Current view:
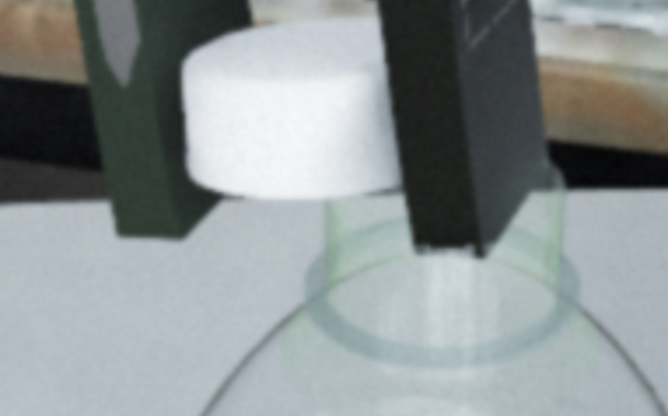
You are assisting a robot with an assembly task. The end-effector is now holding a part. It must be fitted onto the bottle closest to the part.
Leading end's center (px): (326, 155)
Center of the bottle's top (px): (443, 280)
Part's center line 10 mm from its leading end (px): (319, 59)
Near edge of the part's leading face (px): (319, 198)
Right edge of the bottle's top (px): (580, 279)
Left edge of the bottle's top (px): (302, 281)
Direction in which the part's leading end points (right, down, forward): [0.02, 0.97, 0.25]

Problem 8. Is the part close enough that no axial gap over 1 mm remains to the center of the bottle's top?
No
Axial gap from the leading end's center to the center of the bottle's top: 12 mm
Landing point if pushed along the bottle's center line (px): (327, 256)

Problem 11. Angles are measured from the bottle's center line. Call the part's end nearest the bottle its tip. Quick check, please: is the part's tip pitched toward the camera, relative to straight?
Yes

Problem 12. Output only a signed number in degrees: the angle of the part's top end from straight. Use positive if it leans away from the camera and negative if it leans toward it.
11.6

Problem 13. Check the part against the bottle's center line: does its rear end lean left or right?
Left

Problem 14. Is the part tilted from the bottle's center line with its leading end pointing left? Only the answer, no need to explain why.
No

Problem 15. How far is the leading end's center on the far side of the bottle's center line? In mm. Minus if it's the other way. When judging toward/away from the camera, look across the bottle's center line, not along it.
5

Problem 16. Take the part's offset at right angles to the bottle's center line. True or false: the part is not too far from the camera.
False
